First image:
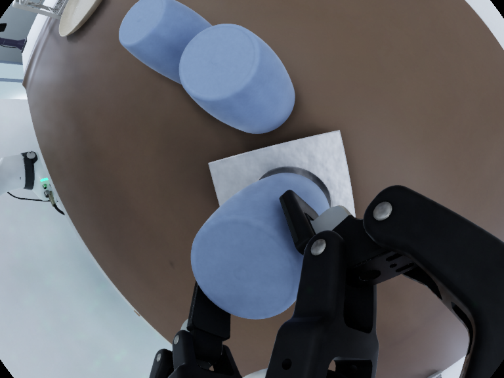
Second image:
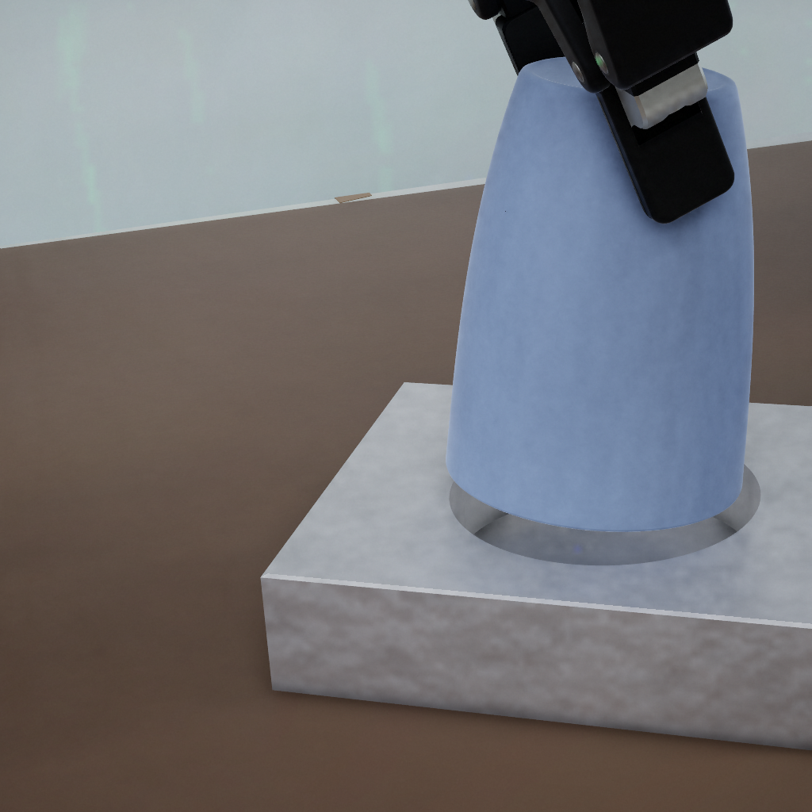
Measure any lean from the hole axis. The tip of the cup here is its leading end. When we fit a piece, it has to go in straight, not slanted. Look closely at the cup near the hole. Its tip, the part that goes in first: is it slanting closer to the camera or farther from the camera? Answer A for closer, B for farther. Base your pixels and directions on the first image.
B
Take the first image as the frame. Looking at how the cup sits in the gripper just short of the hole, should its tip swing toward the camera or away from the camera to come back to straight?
Its tip should swing 2° toward the camera.
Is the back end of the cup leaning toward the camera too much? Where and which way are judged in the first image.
Yes
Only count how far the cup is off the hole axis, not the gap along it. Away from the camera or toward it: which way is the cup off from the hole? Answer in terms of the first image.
away
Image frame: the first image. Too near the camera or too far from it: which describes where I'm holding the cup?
Too far from it.
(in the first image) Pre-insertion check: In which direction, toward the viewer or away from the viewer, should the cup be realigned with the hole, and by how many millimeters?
Toward the viewer, 3.7 mm
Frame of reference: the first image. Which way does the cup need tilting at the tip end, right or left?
Left
